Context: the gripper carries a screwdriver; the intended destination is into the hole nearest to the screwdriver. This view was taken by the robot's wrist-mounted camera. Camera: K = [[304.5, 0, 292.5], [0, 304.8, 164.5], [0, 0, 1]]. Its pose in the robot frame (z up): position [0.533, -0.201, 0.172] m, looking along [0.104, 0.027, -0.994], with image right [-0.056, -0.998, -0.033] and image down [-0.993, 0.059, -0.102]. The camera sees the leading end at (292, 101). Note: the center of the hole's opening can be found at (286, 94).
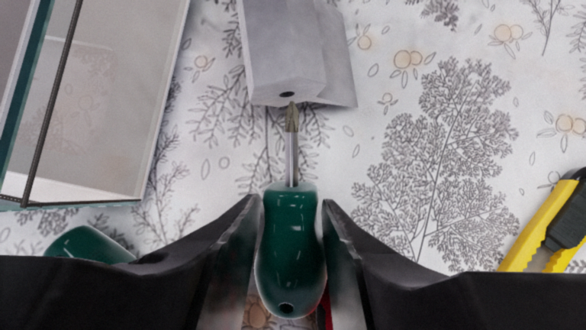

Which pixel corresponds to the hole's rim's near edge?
(286, 91)
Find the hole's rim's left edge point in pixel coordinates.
(279, 95)
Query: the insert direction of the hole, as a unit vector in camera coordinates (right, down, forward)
[-0.14, -0.98, 0.11]
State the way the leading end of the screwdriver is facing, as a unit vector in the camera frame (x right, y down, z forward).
[0.01, -0.98, -0.18]
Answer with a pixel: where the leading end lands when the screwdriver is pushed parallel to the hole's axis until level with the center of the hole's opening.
(290, 91)
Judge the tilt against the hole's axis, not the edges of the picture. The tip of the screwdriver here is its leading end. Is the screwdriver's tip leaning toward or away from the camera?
It's leaning toward the camera.
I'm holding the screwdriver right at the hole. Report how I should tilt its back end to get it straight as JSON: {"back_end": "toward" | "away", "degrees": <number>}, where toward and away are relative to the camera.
{"back_end": "toward", "degrees": 16}
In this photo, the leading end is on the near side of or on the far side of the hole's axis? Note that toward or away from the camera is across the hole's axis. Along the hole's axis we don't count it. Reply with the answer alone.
near side
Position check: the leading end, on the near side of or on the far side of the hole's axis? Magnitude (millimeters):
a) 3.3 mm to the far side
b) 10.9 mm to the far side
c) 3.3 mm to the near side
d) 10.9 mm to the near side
c
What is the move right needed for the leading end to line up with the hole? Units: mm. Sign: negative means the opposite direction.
-1.8
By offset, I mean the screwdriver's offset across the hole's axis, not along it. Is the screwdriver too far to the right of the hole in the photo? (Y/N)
Y
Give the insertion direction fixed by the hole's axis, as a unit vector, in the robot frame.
[1.00, 0.08, 0.00]
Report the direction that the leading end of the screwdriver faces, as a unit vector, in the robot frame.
[0.96, -0.07, 0.27]
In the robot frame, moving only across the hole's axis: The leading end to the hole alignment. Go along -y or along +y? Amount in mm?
1.8 mm +y
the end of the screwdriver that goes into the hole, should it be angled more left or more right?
left
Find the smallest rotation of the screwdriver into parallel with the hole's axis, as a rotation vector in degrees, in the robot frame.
[-1, 16, 9]
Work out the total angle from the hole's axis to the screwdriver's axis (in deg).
18
